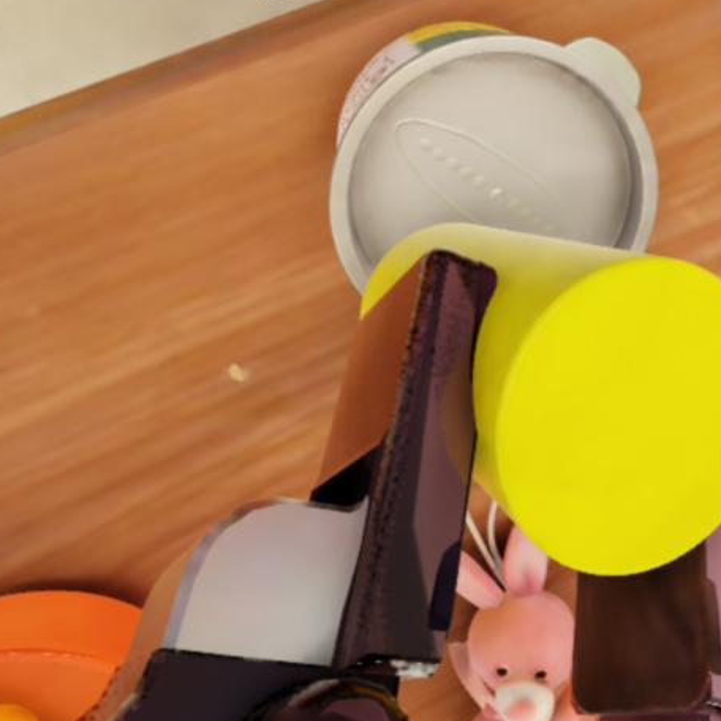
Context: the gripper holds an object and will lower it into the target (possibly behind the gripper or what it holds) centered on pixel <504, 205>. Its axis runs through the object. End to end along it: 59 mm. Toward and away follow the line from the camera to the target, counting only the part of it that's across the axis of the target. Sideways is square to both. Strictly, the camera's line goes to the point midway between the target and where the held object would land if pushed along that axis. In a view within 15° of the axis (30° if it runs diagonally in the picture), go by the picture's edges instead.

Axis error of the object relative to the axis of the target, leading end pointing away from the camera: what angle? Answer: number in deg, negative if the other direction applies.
8
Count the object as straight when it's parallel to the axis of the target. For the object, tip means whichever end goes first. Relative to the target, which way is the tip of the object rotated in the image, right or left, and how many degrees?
Left, 15 degrees
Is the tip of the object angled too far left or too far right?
Too far left
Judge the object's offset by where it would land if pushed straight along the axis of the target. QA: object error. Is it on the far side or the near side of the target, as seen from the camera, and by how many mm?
Far side, 3 mm
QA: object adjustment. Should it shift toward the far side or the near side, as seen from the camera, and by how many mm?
Near side, 3 mm
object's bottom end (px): [453, 313]
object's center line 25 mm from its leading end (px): [509, 345]
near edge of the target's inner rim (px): [441, 66]
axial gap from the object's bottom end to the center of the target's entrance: 28 mm
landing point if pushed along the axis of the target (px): [434, 254]
